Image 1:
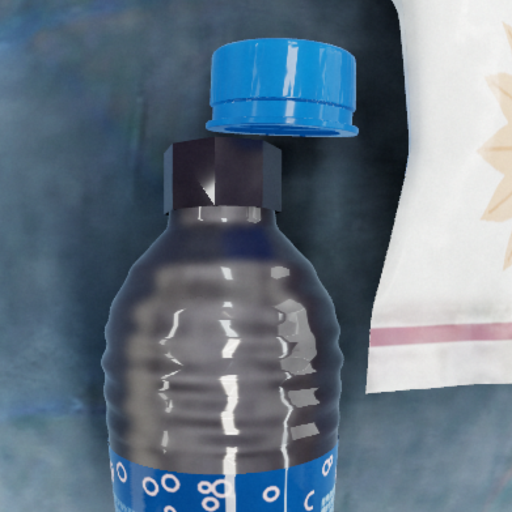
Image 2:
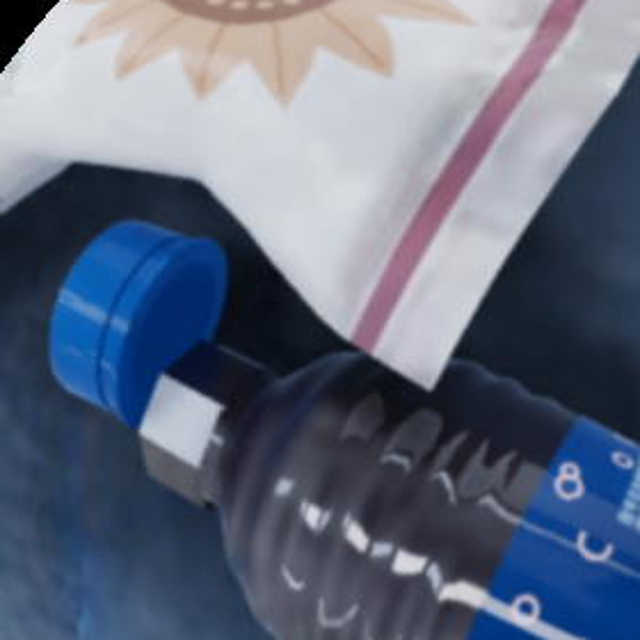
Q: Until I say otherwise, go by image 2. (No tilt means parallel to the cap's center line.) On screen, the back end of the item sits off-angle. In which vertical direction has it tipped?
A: Down

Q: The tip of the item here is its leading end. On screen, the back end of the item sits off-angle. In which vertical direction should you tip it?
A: Up

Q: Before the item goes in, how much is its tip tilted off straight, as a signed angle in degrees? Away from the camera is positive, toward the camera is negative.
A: +10°

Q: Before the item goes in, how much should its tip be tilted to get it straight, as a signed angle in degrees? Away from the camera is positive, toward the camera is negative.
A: -10°

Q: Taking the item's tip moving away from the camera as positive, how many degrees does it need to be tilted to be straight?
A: -10°

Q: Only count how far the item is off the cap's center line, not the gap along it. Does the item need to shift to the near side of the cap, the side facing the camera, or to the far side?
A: near

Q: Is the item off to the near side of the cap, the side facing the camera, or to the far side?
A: far

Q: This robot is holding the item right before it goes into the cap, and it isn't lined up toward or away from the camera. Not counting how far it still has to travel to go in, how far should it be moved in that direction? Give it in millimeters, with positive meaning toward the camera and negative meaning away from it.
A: +8 mm

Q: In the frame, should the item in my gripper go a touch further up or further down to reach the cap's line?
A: up

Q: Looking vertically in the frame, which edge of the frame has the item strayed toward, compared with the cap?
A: The bottom edge

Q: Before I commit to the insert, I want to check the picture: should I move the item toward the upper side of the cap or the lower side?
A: Move it toward the upper side in the picture.
